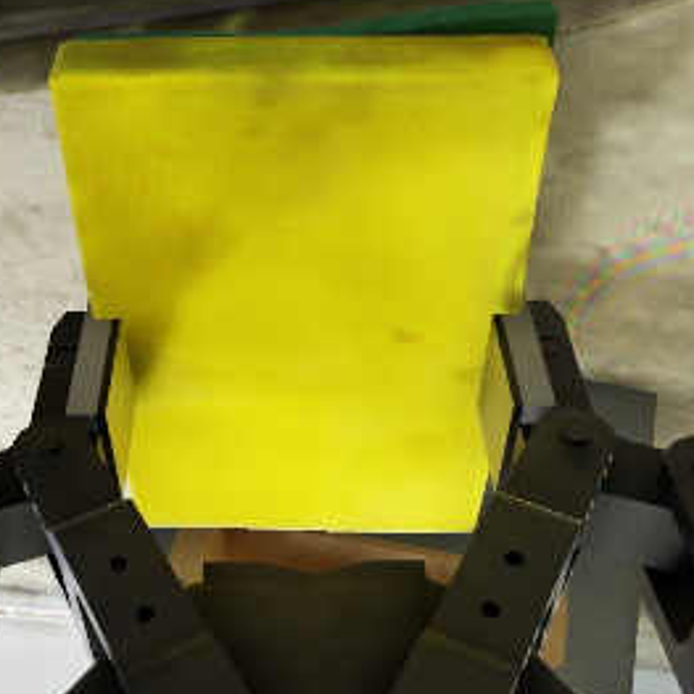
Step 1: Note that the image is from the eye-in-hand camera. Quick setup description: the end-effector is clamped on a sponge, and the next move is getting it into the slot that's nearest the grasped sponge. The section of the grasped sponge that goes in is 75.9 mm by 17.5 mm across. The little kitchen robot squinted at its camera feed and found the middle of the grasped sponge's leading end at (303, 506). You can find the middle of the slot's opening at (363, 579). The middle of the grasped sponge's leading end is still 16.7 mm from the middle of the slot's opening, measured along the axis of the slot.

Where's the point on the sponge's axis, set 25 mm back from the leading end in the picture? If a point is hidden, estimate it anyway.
(303, 431)

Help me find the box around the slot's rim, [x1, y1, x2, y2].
[202, 520, 530, 647]

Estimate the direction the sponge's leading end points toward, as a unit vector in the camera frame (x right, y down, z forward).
[0.05, 0.68, 0.73]

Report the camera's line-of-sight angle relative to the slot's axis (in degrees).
22 degrees

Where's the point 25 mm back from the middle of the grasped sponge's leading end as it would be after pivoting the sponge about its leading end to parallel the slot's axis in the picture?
(302, 453)

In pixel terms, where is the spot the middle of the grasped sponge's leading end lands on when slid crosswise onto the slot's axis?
(367, 551)

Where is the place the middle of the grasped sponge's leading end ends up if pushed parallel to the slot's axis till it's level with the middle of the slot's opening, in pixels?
(303, 536)

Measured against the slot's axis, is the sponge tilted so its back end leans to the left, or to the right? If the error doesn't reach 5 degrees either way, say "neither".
neither

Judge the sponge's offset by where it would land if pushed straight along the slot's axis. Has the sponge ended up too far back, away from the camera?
Yes

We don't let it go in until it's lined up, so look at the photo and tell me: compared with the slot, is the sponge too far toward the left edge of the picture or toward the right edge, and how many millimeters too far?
Toward the left edge, 14.7 mm

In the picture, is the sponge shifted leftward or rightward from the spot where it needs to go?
It's shifted leftward.

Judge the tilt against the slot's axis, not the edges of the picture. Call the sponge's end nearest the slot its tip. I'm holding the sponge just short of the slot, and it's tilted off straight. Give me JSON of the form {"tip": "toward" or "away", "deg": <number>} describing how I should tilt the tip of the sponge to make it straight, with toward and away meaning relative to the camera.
{"tip": "away", "deg": 13}

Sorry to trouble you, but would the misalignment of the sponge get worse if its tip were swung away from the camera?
No

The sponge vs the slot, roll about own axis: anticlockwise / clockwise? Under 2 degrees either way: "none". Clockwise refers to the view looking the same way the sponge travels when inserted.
anticlockwise

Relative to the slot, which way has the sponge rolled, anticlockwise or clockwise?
anticlockwise
